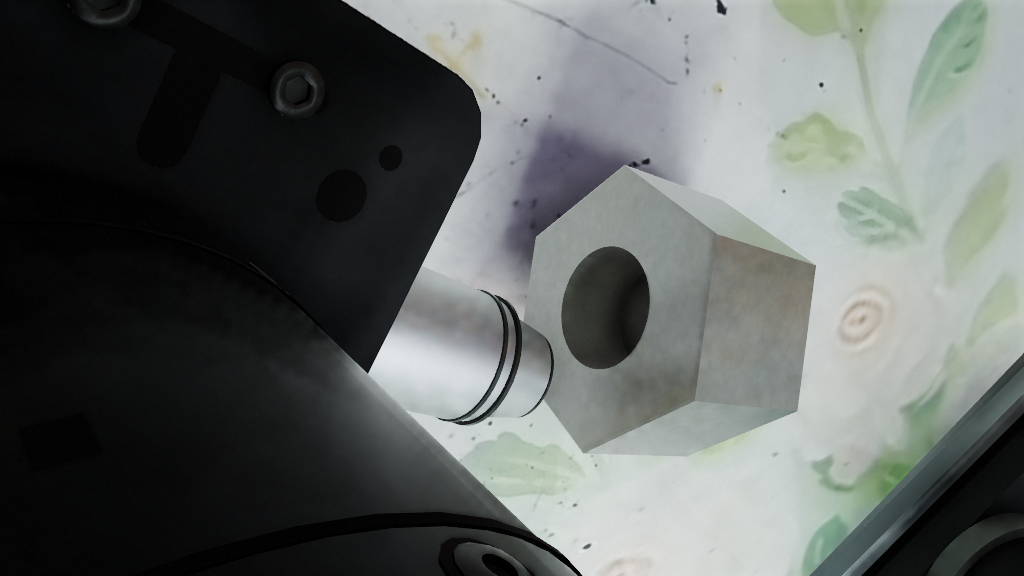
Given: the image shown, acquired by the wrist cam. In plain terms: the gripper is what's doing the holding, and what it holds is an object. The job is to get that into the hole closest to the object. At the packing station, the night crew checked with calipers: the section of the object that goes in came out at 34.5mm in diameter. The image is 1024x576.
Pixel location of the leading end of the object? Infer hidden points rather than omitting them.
(523, 374)
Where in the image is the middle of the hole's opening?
(602, 307)
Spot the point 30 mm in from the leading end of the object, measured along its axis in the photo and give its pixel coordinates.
(434, 345)
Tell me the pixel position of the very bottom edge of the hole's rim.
(593, 368)
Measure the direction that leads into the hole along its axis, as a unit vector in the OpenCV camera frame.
[0.79, 0.15, 0.60]
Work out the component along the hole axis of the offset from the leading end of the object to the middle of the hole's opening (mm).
20.6 mm
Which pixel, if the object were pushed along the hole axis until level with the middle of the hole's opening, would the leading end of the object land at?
(579, 380)
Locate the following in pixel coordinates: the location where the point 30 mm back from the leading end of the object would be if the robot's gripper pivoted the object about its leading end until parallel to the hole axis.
(429, 363)
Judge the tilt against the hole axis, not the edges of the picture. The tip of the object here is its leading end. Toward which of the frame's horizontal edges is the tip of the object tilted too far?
Toward the bottom edge
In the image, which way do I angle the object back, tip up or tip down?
Tip up
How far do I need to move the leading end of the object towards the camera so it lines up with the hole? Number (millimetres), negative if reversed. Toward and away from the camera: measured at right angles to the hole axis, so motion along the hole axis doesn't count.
5.3
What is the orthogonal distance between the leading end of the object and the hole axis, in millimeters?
22.3 mm
